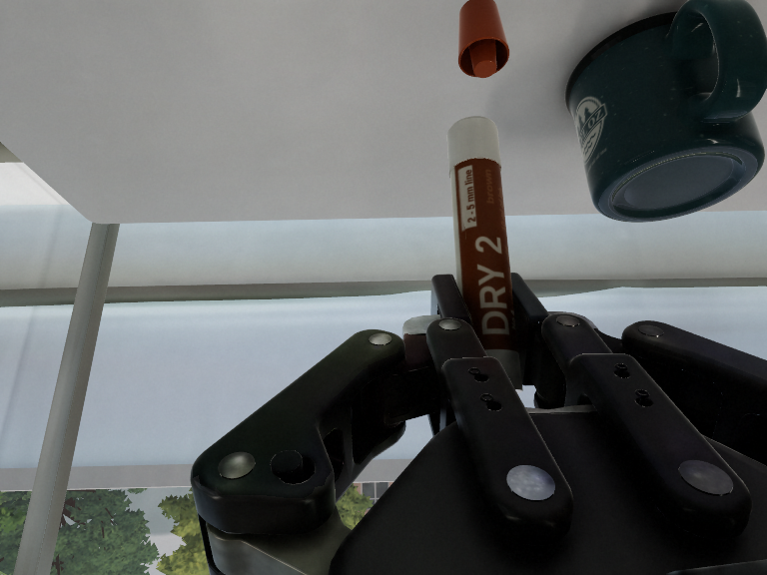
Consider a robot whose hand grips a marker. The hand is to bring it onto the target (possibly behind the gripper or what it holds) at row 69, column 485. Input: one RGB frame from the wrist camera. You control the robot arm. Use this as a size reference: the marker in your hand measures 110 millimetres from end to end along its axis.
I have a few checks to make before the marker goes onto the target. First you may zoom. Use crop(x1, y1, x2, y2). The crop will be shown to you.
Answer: crop(390, 40, 570, 220)
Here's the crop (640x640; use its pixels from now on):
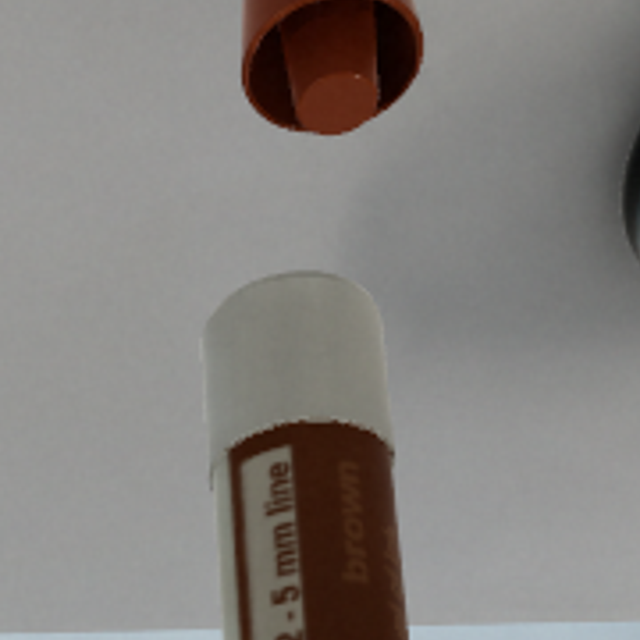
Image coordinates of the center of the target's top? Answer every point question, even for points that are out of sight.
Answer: (337, 106)
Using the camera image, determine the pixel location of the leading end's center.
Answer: (289, 325)
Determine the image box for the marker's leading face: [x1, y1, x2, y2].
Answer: [199, 266, 380, 379]
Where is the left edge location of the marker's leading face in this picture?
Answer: (199, 341)
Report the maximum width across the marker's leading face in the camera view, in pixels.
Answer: 183
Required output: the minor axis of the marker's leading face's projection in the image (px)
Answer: 110
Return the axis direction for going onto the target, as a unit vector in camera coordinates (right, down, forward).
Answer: [-0.02, -0.93, 0.36]
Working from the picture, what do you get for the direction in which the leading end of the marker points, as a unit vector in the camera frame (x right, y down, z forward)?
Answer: [-0.01, -0.94, 0.34]
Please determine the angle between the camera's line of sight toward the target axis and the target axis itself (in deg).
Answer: 46.4
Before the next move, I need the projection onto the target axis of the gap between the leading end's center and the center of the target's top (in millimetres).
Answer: 25.9
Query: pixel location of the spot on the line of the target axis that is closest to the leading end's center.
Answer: (363, 310)
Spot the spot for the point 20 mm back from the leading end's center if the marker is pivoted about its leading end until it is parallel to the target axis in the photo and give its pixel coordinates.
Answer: (308, 498)
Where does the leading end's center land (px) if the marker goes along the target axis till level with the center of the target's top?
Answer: (267, 122)
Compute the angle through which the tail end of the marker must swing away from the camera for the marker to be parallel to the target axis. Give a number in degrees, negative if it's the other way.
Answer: -1.5
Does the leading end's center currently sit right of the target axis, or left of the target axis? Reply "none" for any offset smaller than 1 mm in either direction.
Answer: left
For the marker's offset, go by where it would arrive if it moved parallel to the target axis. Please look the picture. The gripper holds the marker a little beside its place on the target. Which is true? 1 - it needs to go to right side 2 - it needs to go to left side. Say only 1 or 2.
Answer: 1
